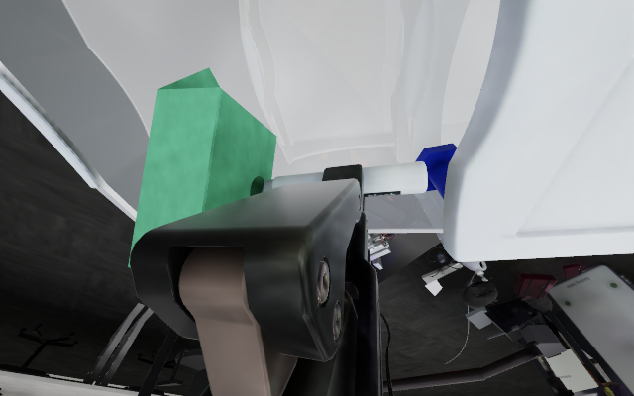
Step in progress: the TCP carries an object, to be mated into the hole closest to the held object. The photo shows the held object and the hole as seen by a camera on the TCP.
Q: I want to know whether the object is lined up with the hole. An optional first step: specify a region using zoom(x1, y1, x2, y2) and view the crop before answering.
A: zoom(210, 150, 310, 250)
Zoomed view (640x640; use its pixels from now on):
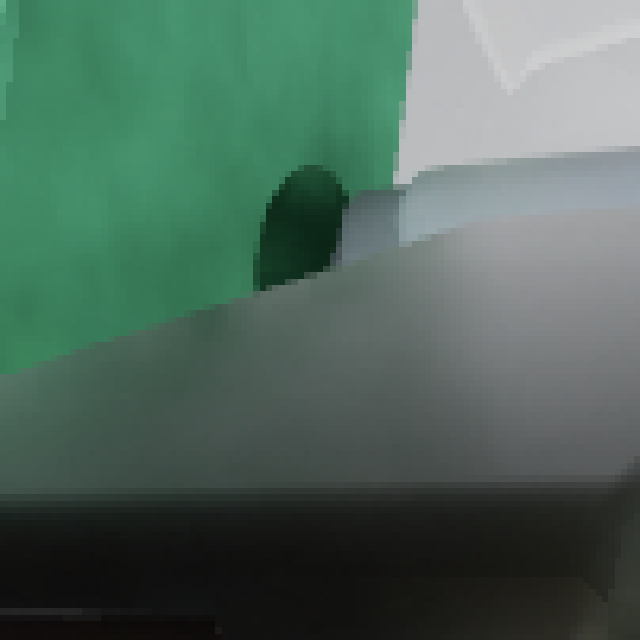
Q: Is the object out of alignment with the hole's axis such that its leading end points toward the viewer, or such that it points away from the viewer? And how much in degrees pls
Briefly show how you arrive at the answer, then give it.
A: If it were straight, the object would be seen about 62° from end-on
It's seen about 59° from end-on
Its back end leans 62 - 59 = 3° toward the viewer, so its leading end points away from the viewer
=> away, 3 deg
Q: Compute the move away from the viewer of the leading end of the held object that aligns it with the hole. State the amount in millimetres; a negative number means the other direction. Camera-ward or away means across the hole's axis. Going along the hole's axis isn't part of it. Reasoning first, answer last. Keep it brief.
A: Leading end at (333, 261), hole at (308, 262)
Gap along the axis ≈ 1.6 mm
Pushed straight in, it lands at (320, 259)
Its miss has a component of 11.0 px away from the viewer
Scale that way ≈ 4.72 px/mm
Offset = 11.0 / 4.72 = 2.3 mm
=> -2.3
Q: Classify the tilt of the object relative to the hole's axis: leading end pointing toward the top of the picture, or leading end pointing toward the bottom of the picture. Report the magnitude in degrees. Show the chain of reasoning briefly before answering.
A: Leading end at (333, 261)
10 mm back along its center line: (417, 253)
If it were straight, that would be at (419, 269)
The difference has a component of 15.2 px toward the top of the picture
At about 9.51 px/mm, that's 15.2 / 9.51 = 1.6 mm
Its back end leans asin(1.6 / 10) = 9° that way, so its leading end points toward the bottom of the picture
=> down, 9 deg
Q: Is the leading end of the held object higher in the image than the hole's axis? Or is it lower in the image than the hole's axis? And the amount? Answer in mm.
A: higher, 0.4 mm
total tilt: 10 deg
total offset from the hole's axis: 2.4 mm
